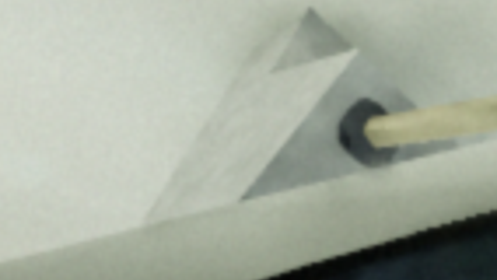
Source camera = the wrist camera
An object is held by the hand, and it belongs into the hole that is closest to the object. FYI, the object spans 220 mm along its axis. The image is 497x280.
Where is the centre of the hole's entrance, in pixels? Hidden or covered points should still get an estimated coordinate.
[370, 133]

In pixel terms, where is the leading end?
[376, 132]

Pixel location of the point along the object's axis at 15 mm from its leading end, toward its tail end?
[440, 122]

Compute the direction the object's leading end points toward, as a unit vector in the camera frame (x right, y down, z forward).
[-0.76, 0.13, 0.63]

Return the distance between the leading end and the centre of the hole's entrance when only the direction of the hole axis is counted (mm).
2 mm

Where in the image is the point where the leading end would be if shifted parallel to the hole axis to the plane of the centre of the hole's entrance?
[369, 133]

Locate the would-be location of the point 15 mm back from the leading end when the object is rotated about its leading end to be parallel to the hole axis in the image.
[418, 126]

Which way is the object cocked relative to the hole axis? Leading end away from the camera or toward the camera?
toward

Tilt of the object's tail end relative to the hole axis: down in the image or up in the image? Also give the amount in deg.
up, 0.3°

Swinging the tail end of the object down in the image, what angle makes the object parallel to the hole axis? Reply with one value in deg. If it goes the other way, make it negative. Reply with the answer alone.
0.3
